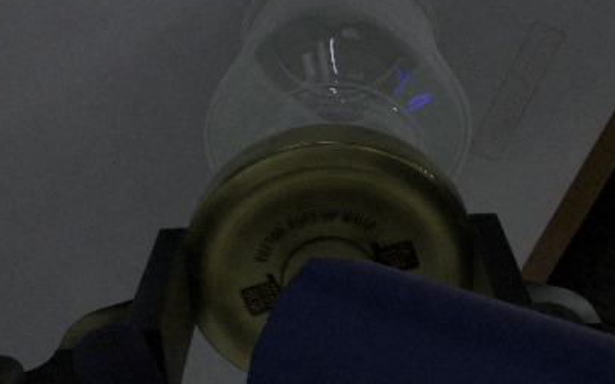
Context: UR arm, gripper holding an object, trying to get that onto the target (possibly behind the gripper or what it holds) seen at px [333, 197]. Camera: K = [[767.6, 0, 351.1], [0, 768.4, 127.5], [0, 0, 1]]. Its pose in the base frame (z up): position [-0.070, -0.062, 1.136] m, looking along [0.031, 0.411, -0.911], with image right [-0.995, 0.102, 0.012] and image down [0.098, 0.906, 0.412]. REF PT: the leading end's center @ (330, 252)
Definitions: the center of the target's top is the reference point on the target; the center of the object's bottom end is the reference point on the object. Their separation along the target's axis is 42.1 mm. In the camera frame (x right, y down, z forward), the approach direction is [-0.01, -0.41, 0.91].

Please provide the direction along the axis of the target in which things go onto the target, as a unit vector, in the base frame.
[0.00, 0.00, -1.00]
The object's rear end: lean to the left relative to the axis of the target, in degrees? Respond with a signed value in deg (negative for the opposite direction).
-1
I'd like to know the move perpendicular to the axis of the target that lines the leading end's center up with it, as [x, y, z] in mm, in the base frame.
[0.6, 9.4, 0.0]
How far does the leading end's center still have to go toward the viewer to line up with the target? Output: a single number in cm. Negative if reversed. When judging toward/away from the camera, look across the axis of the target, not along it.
-0.9
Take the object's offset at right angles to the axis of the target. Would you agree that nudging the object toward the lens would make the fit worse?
Yes
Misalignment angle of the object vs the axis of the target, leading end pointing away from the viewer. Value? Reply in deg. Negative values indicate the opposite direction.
1
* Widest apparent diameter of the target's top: 198 px
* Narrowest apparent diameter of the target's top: 172 px
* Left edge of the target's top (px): (233, 196)
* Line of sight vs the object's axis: 32 deg
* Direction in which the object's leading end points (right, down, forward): [-0.03, -0.39, 0.92]
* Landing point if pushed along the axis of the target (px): (332, 168)
